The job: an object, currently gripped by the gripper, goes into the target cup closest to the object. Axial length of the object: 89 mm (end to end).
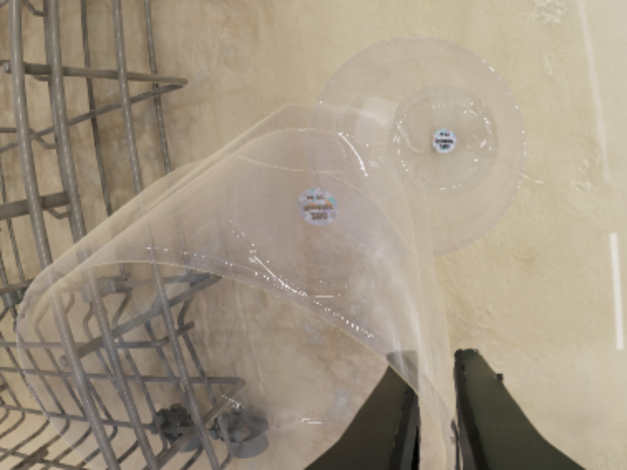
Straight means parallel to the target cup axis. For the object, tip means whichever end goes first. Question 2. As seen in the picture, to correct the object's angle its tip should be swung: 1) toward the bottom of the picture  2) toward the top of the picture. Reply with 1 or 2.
1

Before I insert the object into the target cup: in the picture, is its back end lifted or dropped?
Dropped

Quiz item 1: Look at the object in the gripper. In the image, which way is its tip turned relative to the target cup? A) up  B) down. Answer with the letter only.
A

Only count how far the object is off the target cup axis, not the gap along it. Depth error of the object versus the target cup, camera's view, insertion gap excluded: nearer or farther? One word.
farther

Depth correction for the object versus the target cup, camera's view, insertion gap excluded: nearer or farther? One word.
nearer

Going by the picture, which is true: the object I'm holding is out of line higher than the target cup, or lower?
lower

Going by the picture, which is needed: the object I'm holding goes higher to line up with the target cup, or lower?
higher
